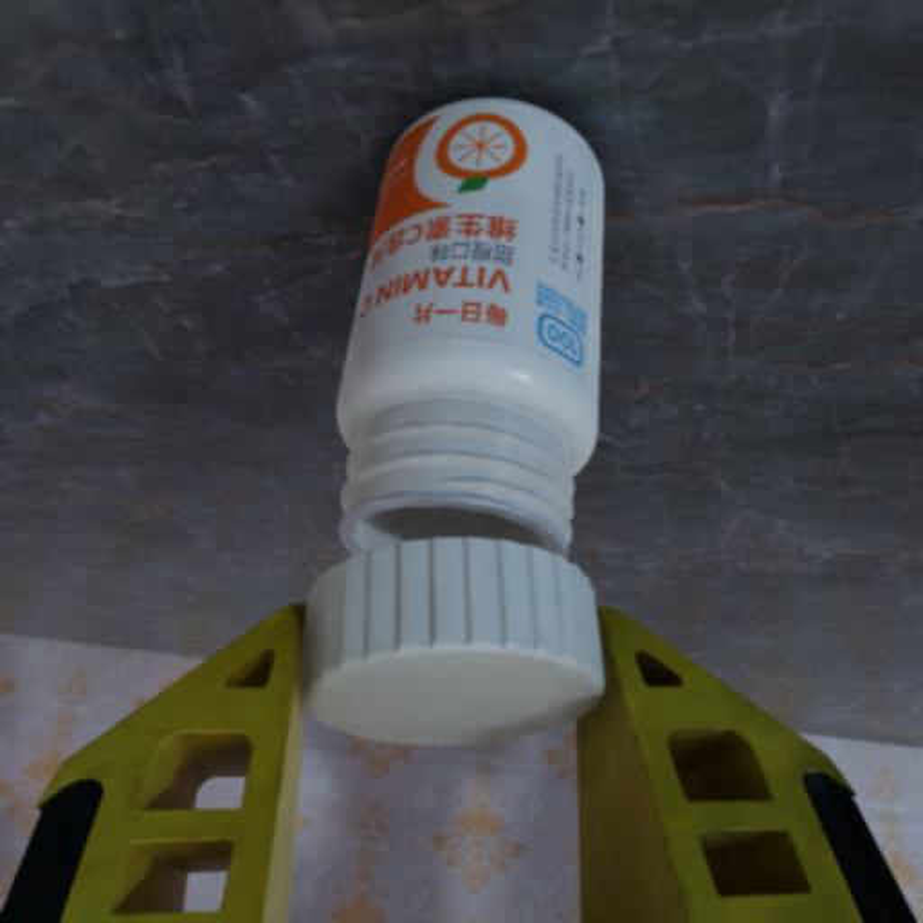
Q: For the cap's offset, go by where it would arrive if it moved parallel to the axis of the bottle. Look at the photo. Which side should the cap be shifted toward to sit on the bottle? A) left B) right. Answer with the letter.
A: A

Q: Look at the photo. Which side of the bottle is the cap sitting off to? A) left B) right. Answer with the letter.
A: B

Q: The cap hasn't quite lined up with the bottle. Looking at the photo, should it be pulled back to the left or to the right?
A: It should be pulled back to the left.

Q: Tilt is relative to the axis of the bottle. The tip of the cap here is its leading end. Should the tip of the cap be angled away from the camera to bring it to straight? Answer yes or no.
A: no

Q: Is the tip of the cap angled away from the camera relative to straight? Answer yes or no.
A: yes

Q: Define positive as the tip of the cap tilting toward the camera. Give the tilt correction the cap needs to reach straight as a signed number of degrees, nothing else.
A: 7

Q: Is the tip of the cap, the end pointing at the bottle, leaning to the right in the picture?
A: No

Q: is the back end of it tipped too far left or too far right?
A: right

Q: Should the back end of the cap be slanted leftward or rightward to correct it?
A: It should be slanted leftward.

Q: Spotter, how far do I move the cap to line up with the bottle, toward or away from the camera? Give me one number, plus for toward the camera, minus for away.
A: -3 mm
